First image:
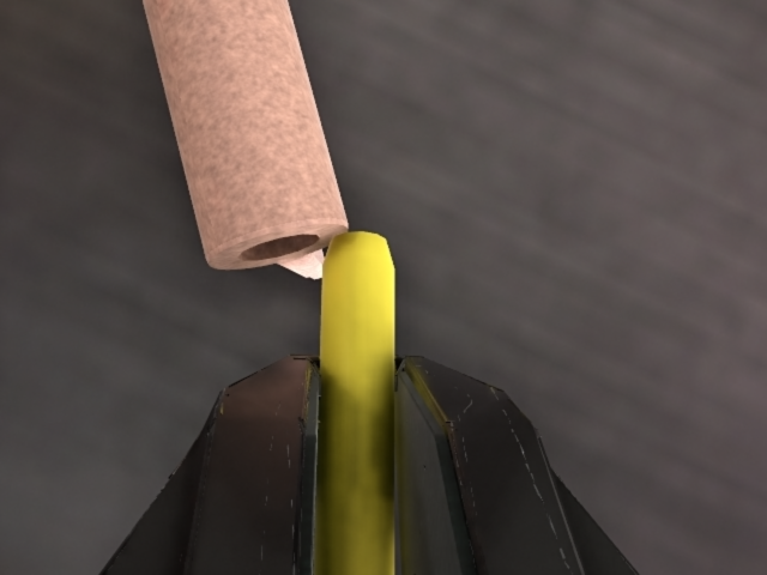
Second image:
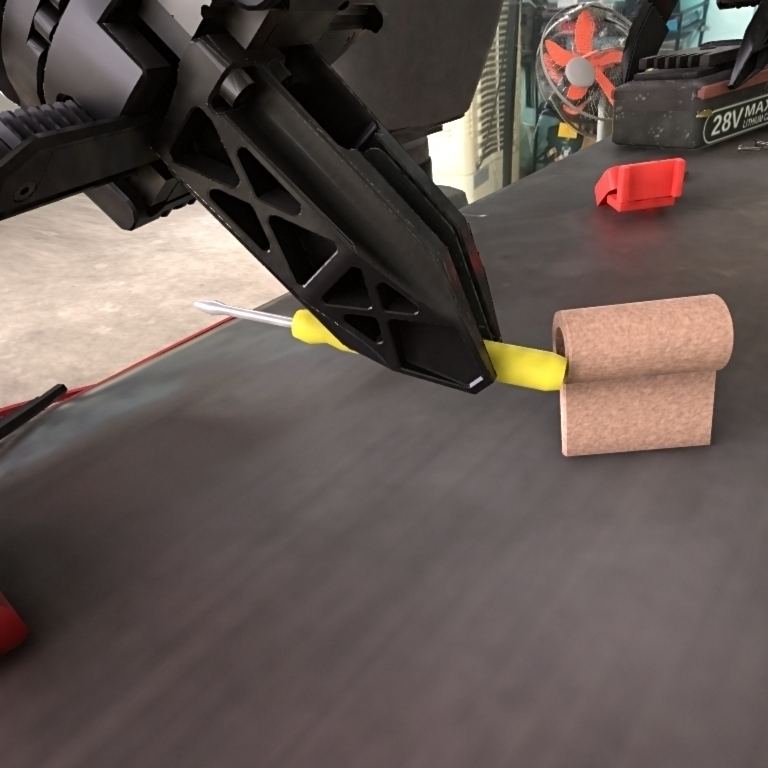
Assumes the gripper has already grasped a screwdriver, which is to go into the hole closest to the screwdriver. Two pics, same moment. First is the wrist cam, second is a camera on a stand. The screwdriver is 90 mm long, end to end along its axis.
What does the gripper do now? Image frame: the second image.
Swing the screwdriver's rear end 17 degrees toward the bottom of the picture and 9 degrees to the near side, pivoting on its leading end. Move the screwdriver 6 mm toward the top of the picture and 7 mm to the far side. Then slide it straight in.
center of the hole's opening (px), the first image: (279, 247)
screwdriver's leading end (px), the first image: (359, 242)
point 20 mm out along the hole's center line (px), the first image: (323, 418)
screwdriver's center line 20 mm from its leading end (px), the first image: (356, 411)
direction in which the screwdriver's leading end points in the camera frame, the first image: [0.00, -0.94, 0.34]
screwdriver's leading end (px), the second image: (563, 374)
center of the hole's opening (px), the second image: (560, 347)
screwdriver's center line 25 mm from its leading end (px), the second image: (448, 352)
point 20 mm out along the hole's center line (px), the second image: (470, 356)
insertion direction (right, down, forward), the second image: [0.99, -0.10, -0.10]
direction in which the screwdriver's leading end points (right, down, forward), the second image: [0.95, 0.20, -0.24]
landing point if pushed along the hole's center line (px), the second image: (569, 373)
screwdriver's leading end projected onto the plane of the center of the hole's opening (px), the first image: (356, 231)
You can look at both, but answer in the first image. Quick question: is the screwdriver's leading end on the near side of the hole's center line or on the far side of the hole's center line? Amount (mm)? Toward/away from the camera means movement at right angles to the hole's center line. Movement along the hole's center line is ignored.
far side, 2 mm
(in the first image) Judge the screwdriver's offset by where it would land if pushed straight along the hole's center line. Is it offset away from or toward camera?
Away
